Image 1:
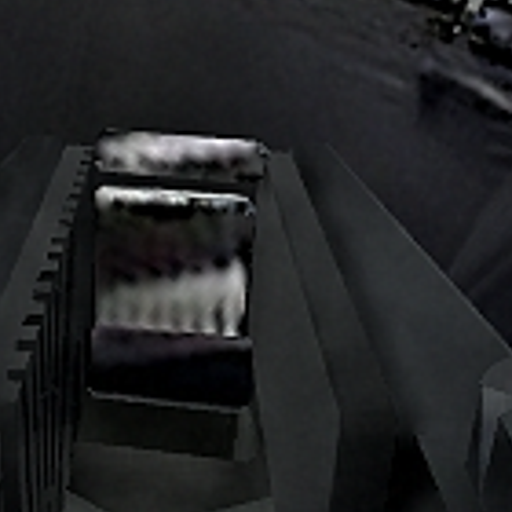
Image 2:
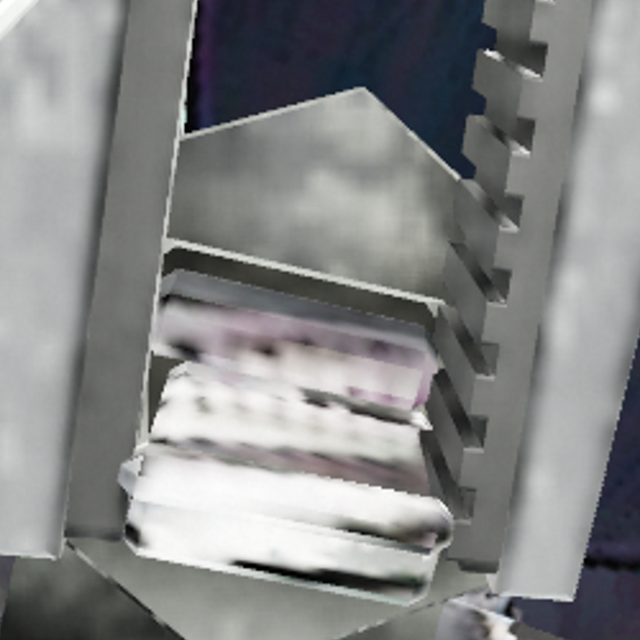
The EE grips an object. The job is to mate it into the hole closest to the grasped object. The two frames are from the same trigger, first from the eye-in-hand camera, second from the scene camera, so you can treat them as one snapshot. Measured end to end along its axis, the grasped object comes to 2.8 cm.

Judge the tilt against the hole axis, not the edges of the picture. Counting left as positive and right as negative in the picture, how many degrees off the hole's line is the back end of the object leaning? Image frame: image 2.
3°
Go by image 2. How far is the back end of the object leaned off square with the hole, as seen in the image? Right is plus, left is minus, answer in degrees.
-3°
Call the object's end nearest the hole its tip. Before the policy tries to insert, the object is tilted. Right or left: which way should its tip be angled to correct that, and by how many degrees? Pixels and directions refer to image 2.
Left, 3 degrees
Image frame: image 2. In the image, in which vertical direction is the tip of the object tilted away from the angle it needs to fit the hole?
Up
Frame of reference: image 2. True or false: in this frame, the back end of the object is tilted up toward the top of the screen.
False
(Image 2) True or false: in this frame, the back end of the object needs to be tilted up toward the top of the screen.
True
